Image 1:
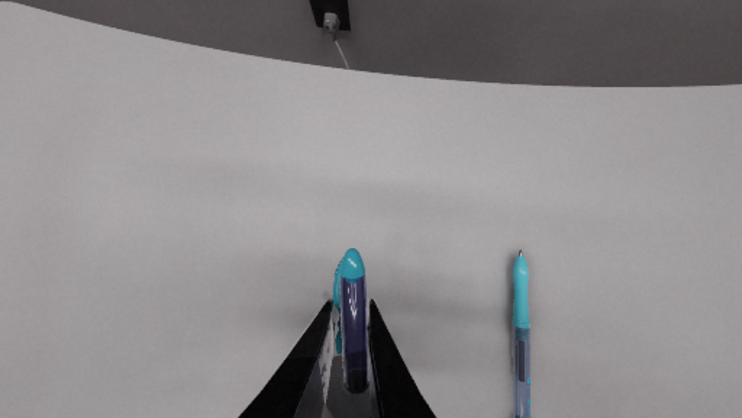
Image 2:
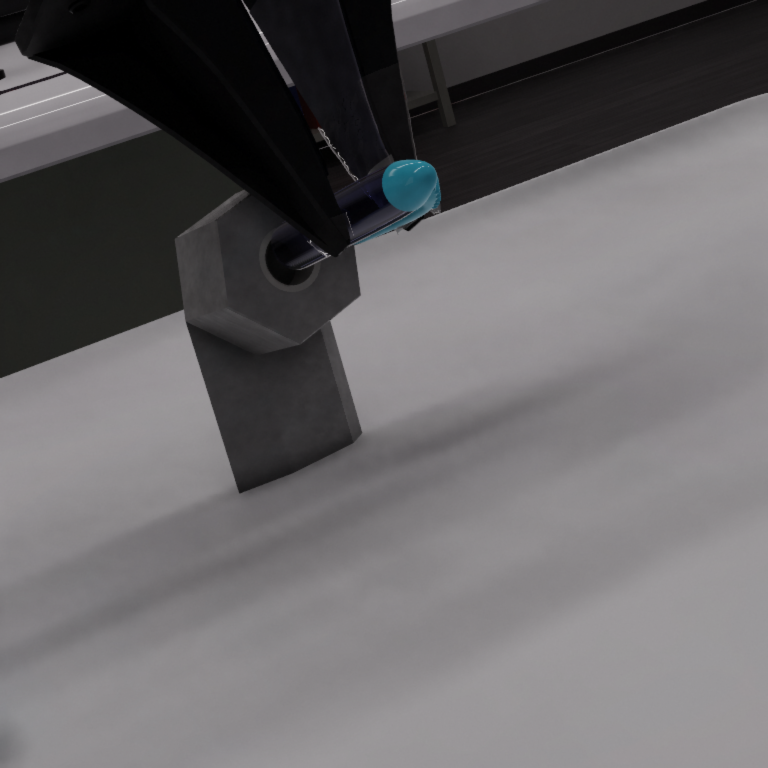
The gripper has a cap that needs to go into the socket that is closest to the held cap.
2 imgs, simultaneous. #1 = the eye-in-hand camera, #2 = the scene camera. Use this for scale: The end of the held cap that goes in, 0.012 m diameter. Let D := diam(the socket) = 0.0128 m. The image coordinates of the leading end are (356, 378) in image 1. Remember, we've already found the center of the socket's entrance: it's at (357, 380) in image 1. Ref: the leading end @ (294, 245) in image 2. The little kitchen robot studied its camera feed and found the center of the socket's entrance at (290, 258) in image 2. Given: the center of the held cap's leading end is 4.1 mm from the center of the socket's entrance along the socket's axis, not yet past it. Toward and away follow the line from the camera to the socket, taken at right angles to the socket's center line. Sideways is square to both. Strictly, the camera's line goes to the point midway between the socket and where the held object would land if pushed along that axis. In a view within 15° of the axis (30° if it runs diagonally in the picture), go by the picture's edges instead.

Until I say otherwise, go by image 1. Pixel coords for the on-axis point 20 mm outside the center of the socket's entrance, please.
(357, 345)

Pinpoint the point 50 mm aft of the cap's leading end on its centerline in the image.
(353, 285)

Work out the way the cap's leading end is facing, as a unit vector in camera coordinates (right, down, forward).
[0.01, 0.97, 0.23]

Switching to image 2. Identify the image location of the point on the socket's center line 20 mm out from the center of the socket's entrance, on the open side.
(326, 245)

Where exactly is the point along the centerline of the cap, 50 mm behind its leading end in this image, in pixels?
(390, 193)

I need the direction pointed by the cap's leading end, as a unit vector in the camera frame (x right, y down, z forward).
[-0.45, 0.14, 0.88]

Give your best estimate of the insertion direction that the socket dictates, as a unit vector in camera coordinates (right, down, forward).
[-0.46, 0.09, 0.88]

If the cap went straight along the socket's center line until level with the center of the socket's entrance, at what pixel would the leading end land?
(287, 247)

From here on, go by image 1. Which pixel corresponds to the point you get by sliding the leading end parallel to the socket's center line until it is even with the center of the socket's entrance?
(356, 385)

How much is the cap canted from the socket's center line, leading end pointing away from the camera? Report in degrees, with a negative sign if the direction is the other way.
+3.3

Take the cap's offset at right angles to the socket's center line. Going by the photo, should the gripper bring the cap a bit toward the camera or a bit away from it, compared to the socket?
A bit away from the camera, 2.5 mm.

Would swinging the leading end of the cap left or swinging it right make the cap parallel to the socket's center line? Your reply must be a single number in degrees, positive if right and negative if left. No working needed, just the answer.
-0.8
